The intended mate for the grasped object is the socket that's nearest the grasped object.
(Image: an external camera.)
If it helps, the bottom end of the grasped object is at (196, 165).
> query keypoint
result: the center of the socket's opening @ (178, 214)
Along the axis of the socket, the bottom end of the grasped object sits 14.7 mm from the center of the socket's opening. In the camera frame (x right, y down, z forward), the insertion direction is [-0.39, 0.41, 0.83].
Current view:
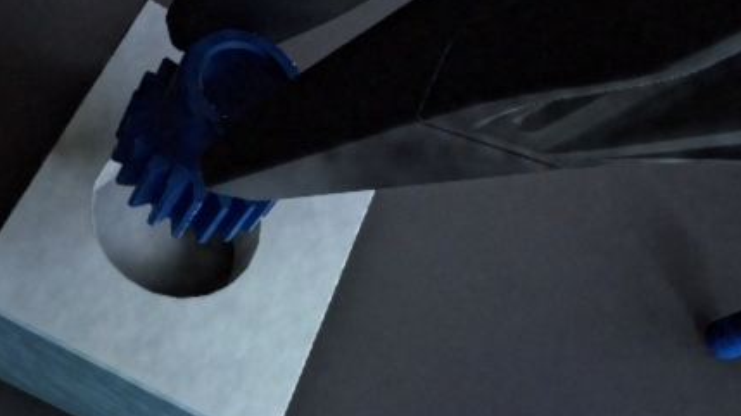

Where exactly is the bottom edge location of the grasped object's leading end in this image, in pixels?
(192, 243)
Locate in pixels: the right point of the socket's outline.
(260, 228)
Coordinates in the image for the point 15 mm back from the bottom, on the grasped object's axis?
(232, 108)
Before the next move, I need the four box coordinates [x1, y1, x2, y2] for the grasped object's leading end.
[111, 92, 276, 243]
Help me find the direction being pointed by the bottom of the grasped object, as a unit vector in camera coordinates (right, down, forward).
[-0.39, 0.46, 0.80]
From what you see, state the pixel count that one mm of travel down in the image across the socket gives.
6.4
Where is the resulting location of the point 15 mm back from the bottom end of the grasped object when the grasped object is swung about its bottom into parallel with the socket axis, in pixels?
(232, 113)
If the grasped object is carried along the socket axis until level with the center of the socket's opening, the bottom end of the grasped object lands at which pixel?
(167, 207)
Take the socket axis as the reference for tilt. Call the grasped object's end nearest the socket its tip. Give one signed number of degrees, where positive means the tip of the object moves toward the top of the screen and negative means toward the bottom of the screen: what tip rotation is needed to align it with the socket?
3.1
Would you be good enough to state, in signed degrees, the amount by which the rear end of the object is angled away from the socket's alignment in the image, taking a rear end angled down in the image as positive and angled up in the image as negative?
-3.1°
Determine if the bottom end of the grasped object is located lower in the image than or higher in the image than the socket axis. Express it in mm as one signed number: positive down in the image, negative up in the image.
-1
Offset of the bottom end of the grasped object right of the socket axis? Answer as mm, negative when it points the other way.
-2
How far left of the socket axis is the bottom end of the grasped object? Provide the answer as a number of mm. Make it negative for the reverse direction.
2
